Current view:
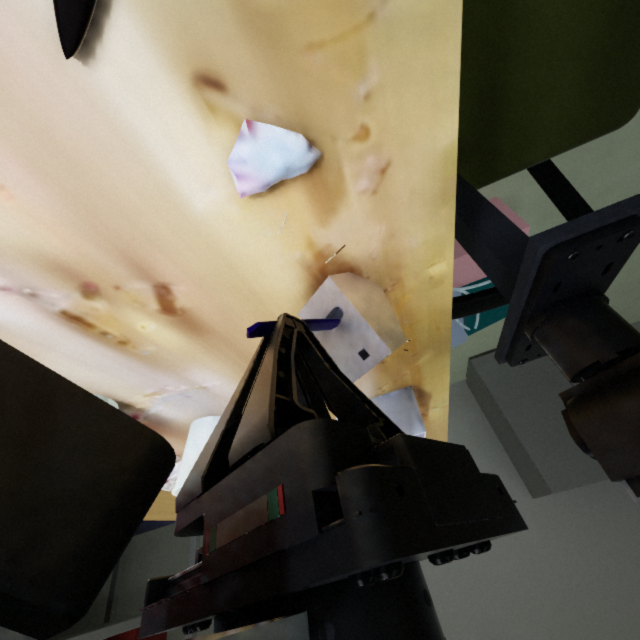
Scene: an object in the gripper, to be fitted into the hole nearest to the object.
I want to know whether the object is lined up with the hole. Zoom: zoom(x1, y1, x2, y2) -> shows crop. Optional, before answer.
zoom(270, 280, 370, 380)
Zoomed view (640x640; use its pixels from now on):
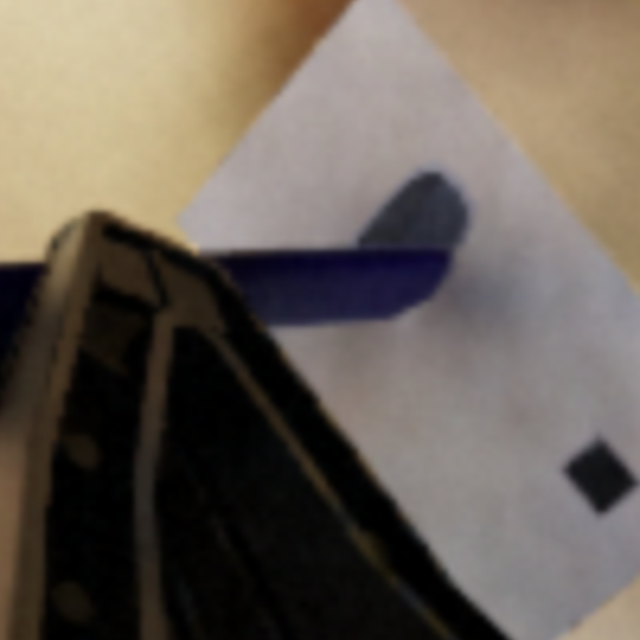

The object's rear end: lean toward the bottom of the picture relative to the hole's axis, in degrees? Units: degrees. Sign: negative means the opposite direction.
-9.7

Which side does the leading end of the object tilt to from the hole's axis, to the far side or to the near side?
Far side

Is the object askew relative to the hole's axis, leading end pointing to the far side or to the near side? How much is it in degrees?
5.8° to the far side

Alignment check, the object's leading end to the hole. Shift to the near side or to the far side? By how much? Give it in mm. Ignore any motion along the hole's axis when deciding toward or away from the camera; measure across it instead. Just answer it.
1 mm to the far side

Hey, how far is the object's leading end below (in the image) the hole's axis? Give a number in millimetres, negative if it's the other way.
5

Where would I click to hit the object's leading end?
[430, 281]

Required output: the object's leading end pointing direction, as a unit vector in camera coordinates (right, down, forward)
[0.56, -0.02, 0.83]

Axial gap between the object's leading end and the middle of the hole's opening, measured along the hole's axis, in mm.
0 mm

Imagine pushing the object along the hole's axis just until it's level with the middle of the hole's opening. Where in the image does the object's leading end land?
[431, 280]

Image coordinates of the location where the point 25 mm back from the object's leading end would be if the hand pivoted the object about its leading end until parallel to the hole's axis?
[289, 341]

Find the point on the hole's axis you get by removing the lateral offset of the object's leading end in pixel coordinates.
[407, 238]
